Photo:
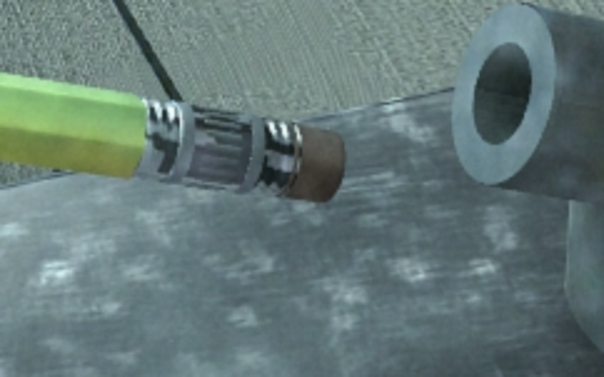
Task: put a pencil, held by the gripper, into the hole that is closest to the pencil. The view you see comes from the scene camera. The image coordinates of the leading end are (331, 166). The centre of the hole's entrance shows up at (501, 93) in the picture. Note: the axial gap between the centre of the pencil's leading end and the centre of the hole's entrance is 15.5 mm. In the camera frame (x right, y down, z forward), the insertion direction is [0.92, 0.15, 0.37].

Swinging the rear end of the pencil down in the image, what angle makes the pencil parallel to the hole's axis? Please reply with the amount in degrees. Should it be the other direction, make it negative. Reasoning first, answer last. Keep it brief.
Leading end at (331, 166)
30 mm back along its center line: (16, 119)
If it were straight, that would be at (19, 114)
The difference has a component of 5.5 px down in the image
At about 11.75 px/mm, that's 5.5 / 11.75 = 0.5 mm
Its rear end leans asin(0.5 / 30) = 1° that way, so its leading end points up in the image
=> -1

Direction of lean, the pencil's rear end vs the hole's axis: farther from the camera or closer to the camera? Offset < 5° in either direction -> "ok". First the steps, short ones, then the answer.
If it were straight, the pencil would be seen about 63° from end-on
It's seen about 64° from end-on
Its rear end leans 64 - 63 = 1° farther from the camera, so its leading end points closer to the camera
=> ok

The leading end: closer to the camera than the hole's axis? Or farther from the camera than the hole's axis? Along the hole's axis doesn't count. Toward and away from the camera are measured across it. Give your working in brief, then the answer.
Leading end at (331, 166), hole at (501, 93)
Gap along the axis ≈ 15.5 mm
Pushed straight in, it lands at (476, 191)
Its miss has a component of 6.5 px farther from the camera
Scale that way ≈ 5.69 px/mm
Offset = 6.5 / 5.69 = 1.1 mm
=> farther

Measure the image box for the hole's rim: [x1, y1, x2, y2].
[472, 42, 531, 144]

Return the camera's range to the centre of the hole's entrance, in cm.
17.0 cm

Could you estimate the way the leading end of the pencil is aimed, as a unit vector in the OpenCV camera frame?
[0.93, 0.13, 0.35]

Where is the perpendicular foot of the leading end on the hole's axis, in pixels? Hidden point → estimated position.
(355, 65)
